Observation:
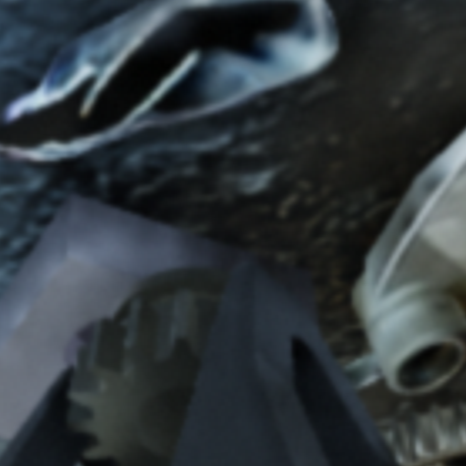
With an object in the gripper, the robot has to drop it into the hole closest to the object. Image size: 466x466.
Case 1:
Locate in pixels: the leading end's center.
(196, 333)
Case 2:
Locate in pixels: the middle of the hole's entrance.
(143, 359)
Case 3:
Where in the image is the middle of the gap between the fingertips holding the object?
(177, 336)
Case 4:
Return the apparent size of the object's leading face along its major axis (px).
174 px
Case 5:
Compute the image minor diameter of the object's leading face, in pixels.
125 px
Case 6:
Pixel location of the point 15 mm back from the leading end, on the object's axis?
(192, 394)
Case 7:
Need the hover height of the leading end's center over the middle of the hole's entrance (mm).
9.9 mm
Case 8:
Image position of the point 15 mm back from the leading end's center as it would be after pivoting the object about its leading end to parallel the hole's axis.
(199, 405)
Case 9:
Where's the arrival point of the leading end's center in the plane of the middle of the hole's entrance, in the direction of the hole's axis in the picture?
(193, 289)
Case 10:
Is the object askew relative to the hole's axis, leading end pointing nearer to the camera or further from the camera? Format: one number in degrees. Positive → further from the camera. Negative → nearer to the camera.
+11
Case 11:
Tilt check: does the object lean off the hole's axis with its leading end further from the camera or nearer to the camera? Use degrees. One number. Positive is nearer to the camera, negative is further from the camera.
-11
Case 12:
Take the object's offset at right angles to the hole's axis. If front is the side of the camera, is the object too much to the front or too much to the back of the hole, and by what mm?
Too much to the front, 21.9 mm.
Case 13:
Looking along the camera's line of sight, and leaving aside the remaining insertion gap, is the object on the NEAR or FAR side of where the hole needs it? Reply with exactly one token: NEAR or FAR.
NEAR
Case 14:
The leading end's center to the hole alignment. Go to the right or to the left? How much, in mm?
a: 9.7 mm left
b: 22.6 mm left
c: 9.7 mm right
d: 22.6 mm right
a
